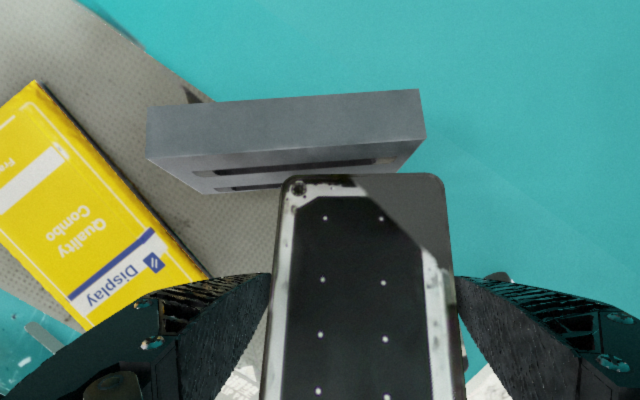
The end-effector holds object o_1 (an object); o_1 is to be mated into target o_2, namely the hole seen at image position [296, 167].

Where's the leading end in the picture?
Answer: (359, 175)
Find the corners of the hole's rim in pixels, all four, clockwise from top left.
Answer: (211, 170), (378, 158), (374, 164), (217, 175)
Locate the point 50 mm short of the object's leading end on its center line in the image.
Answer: (358, 279)
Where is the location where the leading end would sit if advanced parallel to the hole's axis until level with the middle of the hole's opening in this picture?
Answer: (357, 160)
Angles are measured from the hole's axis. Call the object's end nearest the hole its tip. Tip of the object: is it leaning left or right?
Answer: Right.
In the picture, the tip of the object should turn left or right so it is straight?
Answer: left
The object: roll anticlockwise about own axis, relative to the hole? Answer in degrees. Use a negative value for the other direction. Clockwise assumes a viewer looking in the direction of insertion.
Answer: +9
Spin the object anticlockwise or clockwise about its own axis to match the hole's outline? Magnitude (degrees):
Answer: clockwise, 9°
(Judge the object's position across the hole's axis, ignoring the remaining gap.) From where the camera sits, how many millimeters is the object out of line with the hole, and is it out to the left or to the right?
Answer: 30.9 mm, to the right
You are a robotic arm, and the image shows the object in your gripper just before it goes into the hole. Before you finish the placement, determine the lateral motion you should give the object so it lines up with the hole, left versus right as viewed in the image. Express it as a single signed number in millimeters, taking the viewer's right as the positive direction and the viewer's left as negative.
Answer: -30.9 mm
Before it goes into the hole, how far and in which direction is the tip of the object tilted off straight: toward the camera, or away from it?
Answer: 9° away from the camera
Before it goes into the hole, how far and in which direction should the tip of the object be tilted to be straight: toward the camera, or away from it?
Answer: 9° toward the camera
